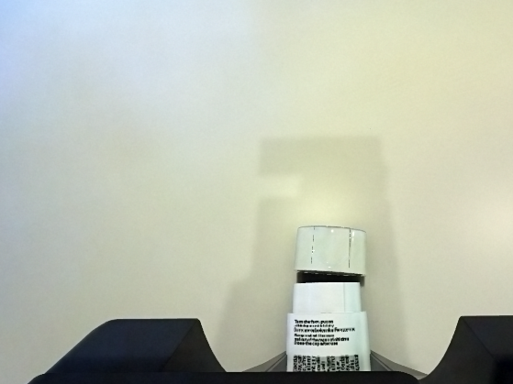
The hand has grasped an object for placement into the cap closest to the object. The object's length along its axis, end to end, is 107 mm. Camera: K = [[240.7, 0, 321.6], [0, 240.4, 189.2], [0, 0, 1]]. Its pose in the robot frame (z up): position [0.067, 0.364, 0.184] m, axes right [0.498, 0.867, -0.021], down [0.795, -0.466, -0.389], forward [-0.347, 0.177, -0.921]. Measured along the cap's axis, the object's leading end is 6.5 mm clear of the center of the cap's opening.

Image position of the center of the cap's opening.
x=329, y=272
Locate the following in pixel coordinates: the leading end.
x=326, y=283
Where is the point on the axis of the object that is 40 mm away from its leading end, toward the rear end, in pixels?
x=328, y=363
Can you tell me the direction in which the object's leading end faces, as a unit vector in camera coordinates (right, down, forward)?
[-0.02, -0.91, 0.42]
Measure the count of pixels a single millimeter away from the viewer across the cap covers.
0.1
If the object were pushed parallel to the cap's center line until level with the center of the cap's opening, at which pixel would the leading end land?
x=327, y=272
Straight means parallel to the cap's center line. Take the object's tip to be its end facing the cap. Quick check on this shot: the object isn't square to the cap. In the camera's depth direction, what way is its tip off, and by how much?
Away from the camera, 2°
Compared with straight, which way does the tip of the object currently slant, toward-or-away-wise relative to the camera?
Away from the camera
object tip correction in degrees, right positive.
5
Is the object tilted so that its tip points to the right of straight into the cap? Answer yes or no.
no
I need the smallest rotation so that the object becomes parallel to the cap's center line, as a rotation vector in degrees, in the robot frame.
[1, 2, -5]
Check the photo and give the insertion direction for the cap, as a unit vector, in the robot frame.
[-0.83, 0.55, 0.00]
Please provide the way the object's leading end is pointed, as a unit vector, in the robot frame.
[-0.88, 0.48, -0.03]
